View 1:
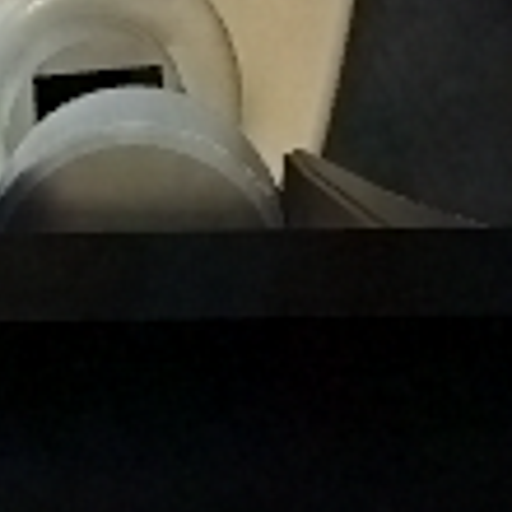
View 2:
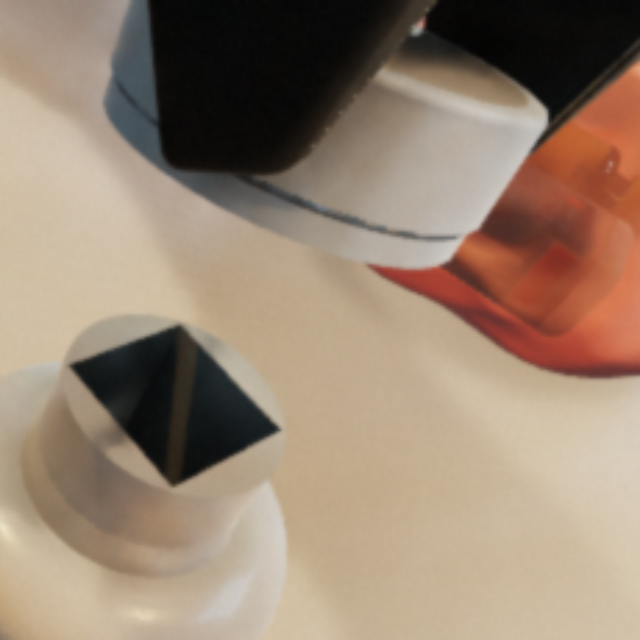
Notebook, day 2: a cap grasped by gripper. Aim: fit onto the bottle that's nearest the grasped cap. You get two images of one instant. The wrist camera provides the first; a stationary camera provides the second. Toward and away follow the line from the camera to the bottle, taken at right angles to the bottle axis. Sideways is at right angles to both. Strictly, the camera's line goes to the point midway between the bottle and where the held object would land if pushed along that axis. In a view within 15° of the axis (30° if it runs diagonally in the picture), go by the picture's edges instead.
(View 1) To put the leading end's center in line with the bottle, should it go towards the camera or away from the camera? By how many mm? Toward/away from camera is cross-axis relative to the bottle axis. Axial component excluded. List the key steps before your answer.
View 1: leading end at (136, 229), bottle at (101, 137)
View 2: leading end at (280, 163), bottle at (176, 398)
Let g be the gap along the axis, d the offset away from view 1's camera, and s the offset to the right in view 1
s ≈ 0.7 mm
In view 1 it looks 12.2 mm out along the axis: 0.27 g + 0.96 d - 0.01 s = 12.2
In view 2 it looks 25.8 mm out along the axis: 0.74 g + 0.13 d - 0.65 s = 25.8
Solving: g = 35.0 mm, d = 2.9 mm
=> 2.9 mm towards
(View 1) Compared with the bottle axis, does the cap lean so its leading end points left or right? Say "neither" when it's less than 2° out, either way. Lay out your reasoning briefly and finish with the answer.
Leading end at (136, 229)
10 mm back along its center line: (136, 269)
If it were straight, that would be at (146, 258)
The difference has a component of 12.4 px left
At about 8.18 px/mm, that's 12.4 / 8.18 = 1.5 mm
Its tail end leans asin(1.5 / 10) = 9° that way, so its leading end points right
=> right
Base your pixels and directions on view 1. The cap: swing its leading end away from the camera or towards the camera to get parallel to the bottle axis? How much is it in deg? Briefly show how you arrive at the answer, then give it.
Leading end at (136, 229)
10 mm back along its center line: (136, 269)
If it were straight, that would be at (146, 258)
The difference has a component of 7.2 px away from the camera
At about 8.38 px/mm, that's 7.2 / 8.38 = 0.9 mm
Its tail end leans asin(0.9 / 10) = 5° that way, so its leading end points towards the camera
=> 5° away
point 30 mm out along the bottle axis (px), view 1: (121, 199)
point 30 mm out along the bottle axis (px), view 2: (283, 214)
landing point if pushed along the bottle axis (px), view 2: (157, 388)
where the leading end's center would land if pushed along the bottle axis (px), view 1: (111, 152)
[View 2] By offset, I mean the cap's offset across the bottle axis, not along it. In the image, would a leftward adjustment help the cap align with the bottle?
No
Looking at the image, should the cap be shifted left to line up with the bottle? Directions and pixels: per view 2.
No
